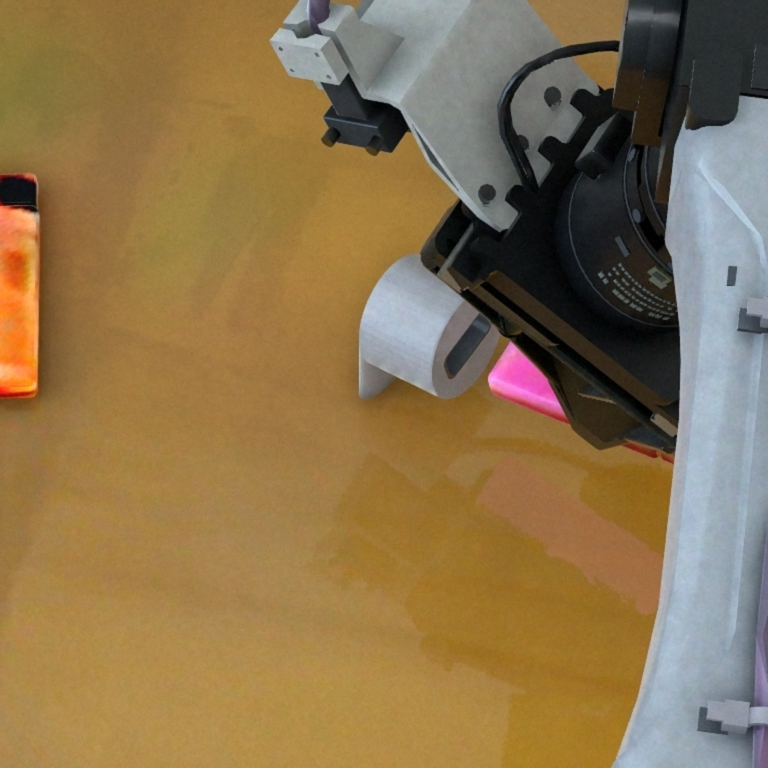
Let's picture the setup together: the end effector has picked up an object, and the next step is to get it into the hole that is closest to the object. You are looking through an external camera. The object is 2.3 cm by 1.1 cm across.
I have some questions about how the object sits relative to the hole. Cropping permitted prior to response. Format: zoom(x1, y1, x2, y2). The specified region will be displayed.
zoom(410, 260, 560, 410)
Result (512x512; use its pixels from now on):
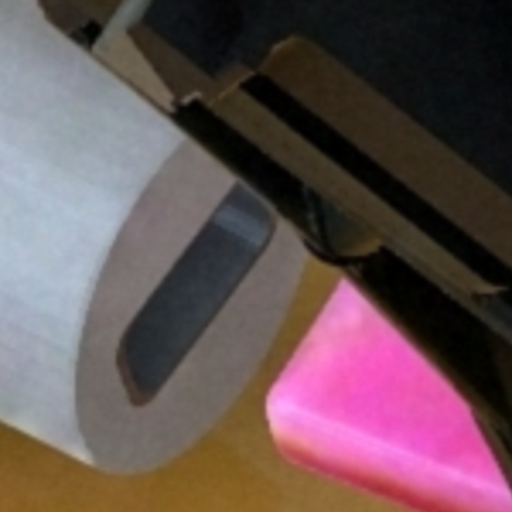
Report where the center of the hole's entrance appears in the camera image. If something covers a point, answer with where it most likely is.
x=198, y=286
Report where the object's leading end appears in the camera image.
x=316, y=344
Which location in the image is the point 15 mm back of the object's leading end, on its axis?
x=446, y=395
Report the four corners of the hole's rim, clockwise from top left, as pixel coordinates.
x=252, y=165, x=275, y=230, x=143, y=406, x=118, y=342
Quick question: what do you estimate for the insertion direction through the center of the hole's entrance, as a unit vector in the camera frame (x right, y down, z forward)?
[-0.79, -0.39, 0.48]
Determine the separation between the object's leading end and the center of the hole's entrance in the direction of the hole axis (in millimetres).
16 mm
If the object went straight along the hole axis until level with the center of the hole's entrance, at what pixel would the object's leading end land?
x=184, y=281
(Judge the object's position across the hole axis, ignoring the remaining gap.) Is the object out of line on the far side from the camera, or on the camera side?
On the camera side, 3 mm.
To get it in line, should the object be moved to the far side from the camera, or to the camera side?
To the far side from the camera, 3 mm.
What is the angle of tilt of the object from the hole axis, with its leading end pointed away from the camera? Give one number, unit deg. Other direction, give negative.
-4
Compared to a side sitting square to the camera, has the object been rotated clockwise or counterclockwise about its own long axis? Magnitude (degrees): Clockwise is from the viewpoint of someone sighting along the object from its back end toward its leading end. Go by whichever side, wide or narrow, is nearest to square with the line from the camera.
clockwise, 27 degrees
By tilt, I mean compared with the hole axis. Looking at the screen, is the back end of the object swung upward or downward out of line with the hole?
upward
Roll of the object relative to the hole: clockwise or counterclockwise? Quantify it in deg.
clockwise, 2 degrees
